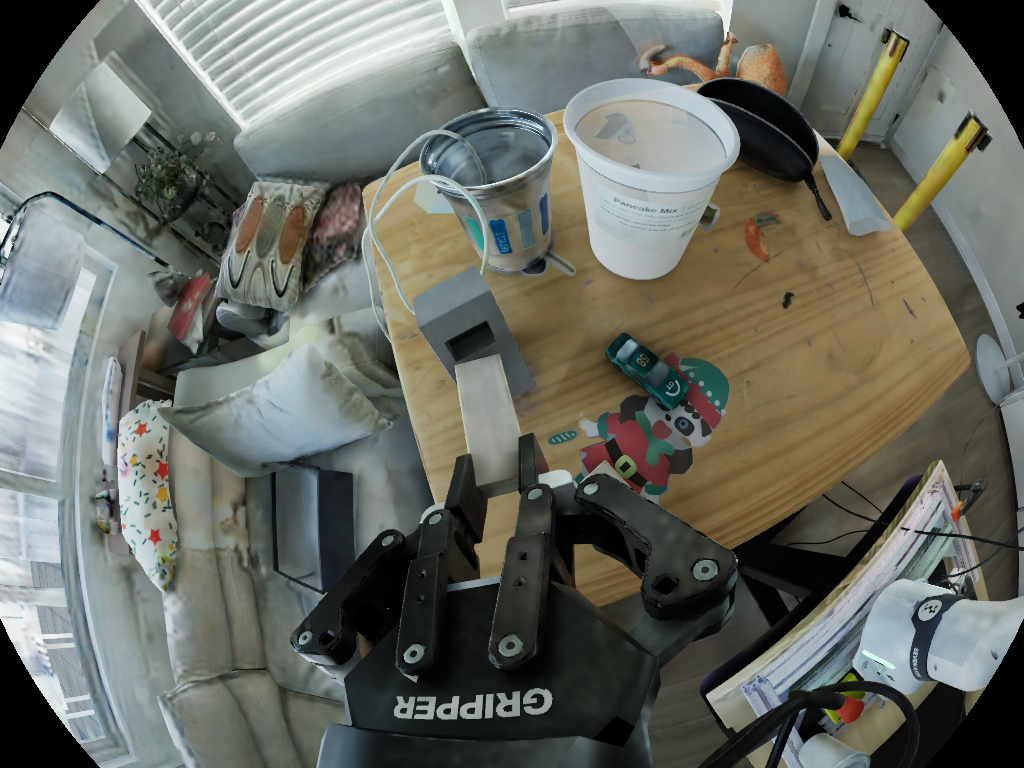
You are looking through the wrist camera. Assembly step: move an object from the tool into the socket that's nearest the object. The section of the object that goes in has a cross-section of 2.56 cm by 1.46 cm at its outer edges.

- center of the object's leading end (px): (479, 368)
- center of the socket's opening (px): (470, 341)
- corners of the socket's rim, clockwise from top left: (443, 342), (486, 320), (497, 340), (456, 362)
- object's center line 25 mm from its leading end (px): (486, 401)
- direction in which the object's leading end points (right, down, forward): [-0.20, -0.72, 0.67]
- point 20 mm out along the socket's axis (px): (478, 361)
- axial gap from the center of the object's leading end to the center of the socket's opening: 9.3 mm
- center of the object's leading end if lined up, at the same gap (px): (474, 350)
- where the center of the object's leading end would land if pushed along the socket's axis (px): (475, 359)
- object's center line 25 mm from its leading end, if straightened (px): (490, 395)
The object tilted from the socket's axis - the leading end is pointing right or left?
right
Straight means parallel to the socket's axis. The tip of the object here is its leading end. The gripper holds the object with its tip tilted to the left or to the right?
The tip is tilted to the right.
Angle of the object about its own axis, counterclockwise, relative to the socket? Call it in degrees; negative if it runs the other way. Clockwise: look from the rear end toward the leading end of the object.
-10.9
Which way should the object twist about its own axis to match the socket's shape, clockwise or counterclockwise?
counterclockwise
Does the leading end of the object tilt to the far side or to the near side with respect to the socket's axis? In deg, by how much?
6.8° to the near side
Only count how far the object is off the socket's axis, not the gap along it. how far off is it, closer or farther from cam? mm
farther, 12.5 mm
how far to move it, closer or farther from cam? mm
closer, 12.5 mm
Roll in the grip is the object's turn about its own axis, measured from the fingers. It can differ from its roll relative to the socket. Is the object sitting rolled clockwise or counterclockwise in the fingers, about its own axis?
clockwise
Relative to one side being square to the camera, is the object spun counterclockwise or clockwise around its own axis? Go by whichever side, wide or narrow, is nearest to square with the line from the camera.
counterclockwise
